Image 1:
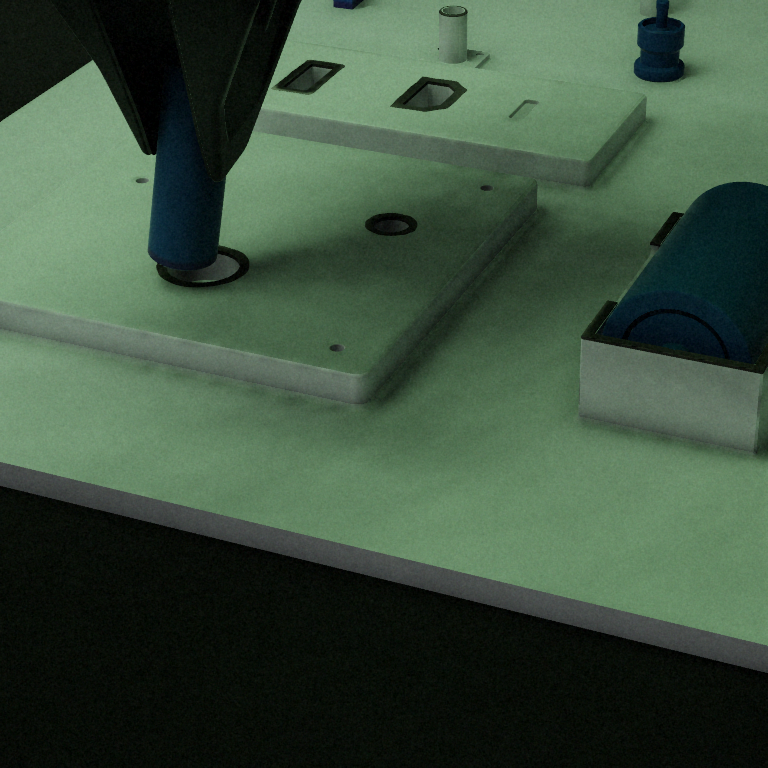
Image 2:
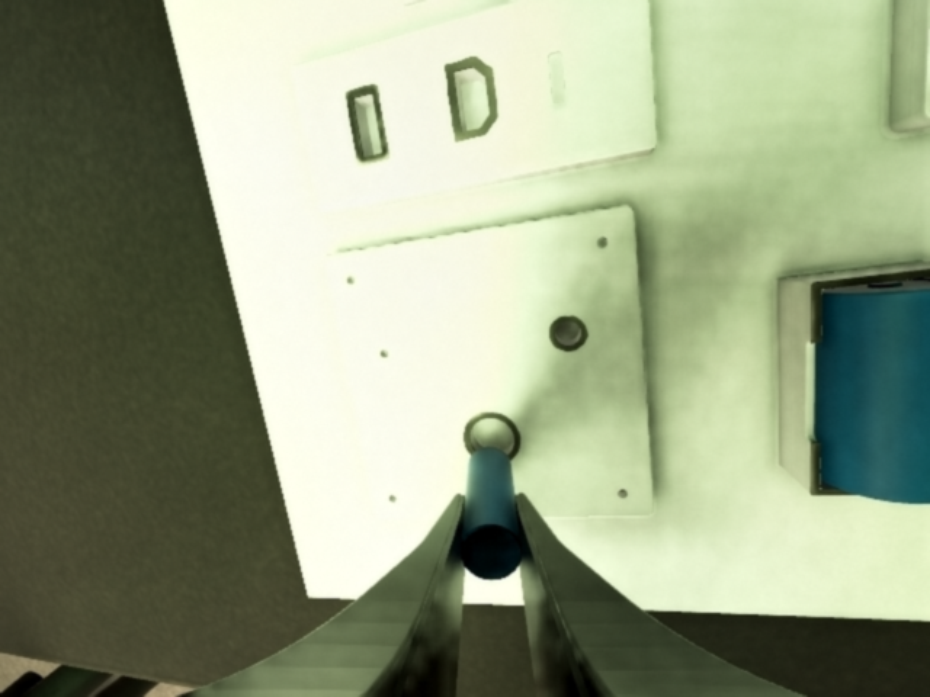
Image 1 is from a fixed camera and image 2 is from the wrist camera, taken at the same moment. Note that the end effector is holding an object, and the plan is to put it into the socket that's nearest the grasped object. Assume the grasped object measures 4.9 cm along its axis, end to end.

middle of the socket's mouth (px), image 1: [203, 265]
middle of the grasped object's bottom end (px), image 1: [182, 254]
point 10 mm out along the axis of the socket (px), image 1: [201, 227]
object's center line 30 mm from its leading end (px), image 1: [194, 137]
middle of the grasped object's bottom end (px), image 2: [489, 466]
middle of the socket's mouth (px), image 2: [491, 439]
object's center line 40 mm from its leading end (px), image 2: [490, 532]
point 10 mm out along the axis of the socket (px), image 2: [487, 451]
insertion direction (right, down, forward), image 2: [0.20, -0.21, 0.96]
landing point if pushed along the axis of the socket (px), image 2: [492, 458]
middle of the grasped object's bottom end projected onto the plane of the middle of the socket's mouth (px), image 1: [183, 279]

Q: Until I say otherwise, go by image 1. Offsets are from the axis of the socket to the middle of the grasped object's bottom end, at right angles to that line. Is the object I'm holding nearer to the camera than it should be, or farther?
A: It's nearer than it should be.

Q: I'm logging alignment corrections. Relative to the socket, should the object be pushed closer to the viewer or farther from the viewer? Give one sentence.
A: It should be pushed farther from the viewer.

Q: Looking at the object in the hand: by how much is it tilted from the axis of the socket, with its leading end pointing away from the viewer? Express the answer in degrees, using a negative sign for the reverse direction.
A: 3.9

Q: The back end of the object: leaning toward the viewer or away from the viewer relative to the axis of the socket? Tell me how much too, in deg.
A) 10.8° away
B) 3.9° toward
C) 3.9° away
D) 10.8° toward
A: B

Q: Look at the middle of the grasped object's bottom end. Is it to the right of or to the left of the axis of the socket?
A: left

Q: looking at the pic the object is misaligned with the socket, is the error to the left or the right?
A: to the left

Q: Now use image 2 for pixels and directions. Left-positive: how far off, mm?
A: -2.3 mm

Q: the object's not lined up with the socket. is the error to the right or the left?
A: to the right
